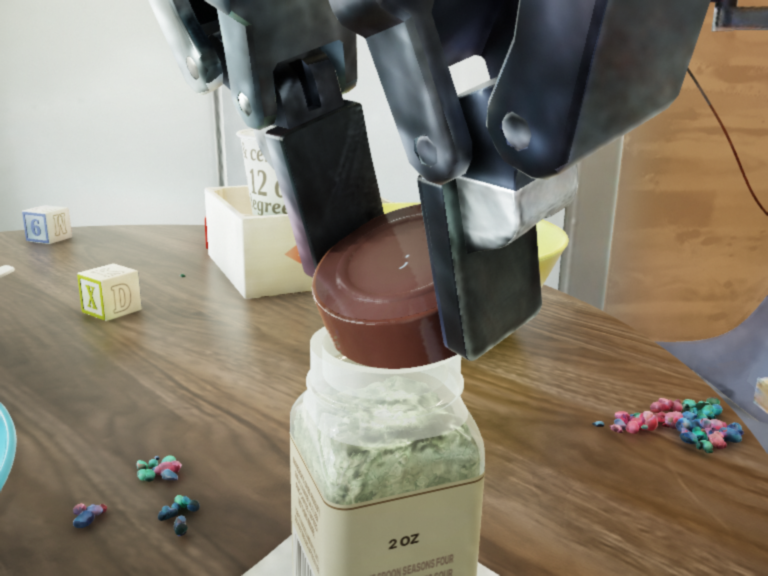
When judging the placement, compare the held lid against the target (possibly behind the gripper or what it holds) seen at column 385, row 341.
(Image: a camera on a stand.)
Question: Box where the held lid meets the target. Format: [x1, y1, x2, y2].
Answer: [250, 176, 650, 576]
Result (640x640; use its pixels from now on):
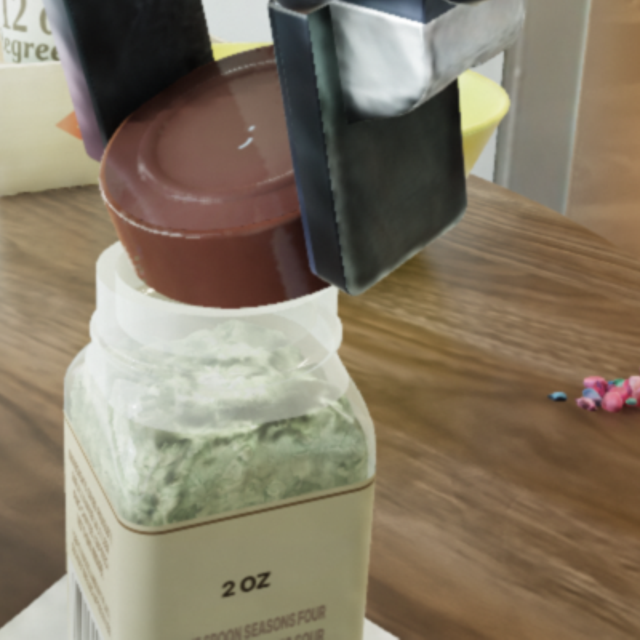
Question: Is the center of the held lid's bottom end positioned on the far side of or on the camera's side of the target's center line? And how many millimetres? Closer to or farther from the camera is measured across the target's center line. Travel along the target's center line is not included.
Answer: Camera's side, 12.7 mm
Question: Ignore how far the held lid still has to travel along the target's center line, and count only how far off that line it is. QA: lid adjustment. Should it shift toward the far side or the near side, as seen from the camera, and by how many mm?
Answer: Far side, 12.7 mm
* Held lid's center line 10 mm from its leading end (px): (256, 140)
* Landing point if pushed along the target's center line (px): (271, 300)
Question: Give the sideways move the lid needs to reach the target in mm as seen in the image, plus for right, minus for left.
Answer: -8.2 mm
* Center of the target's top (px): (217, 264)
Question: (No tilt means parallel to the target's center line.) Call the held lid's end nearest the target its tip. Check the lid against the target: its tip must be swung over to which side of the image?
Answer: Left
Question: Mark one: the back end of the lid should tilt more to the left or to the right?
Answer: right
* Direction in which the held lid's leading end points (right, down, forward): [0.28, 0.78, 0.55]
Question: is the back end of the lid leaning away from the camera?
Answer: no
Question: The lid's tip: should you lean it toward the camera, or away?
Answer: toward
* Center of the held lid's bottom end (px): (274, 197)
